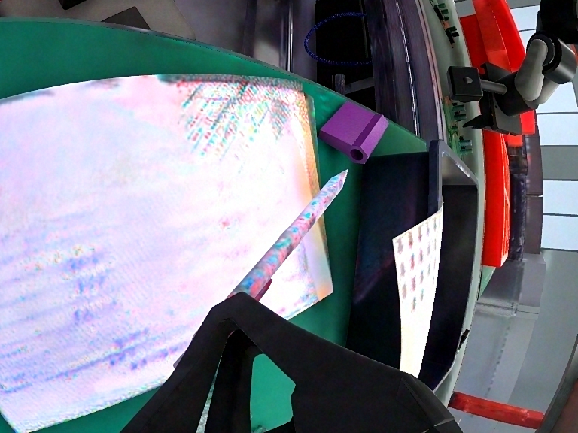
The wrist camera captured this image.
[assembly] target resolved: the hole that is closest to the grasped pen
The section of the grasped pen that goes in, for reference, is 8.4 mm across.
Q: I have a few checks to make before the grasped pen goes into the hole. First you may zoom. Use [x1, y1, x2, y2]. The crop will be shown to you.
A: [320, 110, 420, 210]
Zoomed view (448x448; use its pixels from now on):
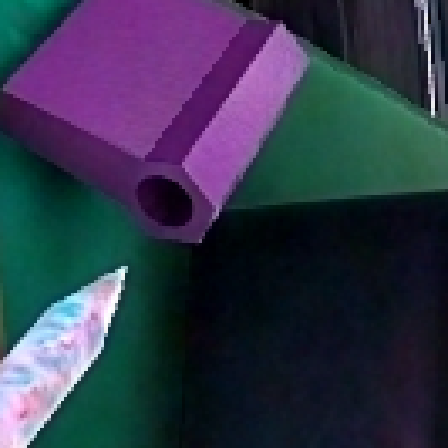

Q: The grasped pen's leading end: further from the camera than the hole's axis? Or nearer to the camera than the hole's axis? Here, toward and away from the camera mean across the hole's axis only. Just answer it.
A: Nearer

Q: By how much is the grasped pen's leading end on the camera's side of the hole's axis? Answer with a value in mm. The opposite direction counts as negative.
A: +6.9

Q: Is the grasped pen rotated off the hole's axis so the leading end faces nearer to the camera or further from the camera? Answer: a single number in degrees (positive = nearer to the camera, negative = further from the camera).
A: -10
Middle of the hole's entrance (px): [164, 201]
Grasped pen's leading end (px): [124, 268]
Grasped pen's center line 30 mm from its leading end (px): [23, 393]
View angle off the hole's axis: 45 degrees
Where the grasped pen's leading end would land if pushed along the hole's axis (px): [187, 177]
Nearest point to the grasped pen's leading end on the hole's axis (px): [101, 292]
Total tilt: 10 degrees
